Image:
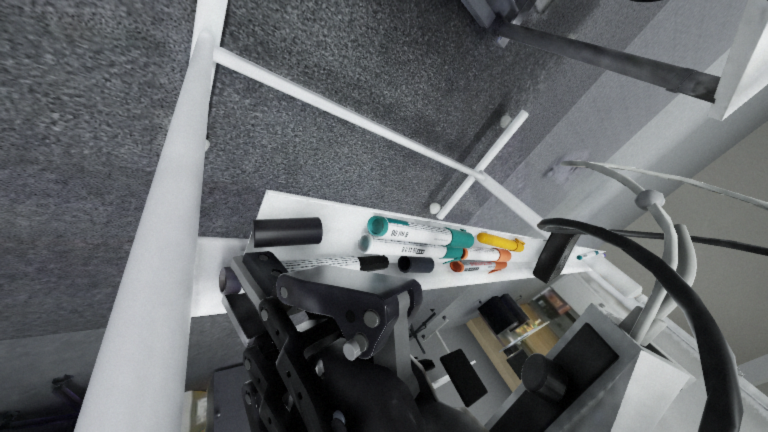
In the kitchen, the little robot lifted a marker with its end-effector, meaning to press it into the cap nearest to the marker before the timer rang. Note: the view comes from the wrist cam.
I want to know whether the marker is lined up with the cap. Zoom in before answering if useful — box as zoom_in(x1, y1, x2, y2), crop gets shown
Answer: zoom_in(330, 220, 430, 320)
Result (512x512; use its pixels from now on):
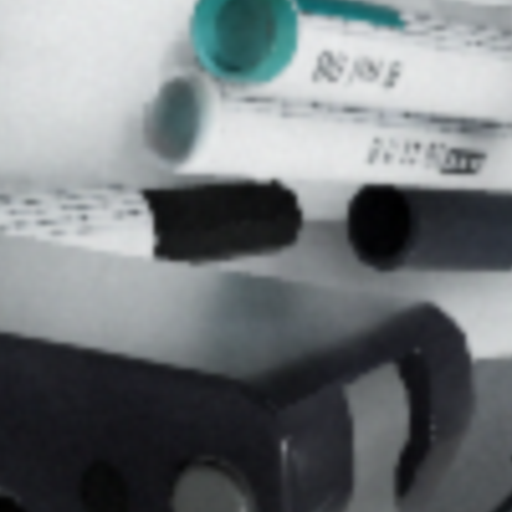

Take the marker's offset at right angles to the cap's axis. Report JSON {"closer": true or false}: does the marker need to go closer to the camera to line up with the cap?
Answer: {"closer": true}

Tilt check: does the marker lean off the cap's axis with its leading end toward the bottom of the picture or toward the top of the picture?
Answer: up

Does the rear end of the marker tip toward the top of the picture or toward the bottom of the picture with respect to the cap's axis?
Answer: down

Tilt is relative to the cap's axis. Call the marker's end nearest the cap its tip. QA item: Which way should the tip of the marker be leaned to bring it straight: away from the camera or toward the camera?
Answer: The tip should be leaned 3° toward the camera.

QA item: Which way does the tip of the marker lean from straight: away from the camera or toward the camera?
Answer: The tip leans 3° away from the camera.
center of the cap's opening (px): (383, 221)
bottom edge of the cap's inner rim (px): (381, 260)
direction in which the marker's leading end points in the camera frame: [0.68, 0.07, 0.73]
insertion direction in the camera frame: [0.72, 0.18, 0.67]
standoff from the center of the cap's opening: 25.5 mm
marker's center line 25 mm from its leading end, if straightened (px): (174, 209)
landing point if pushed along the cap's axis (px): (365, 222)
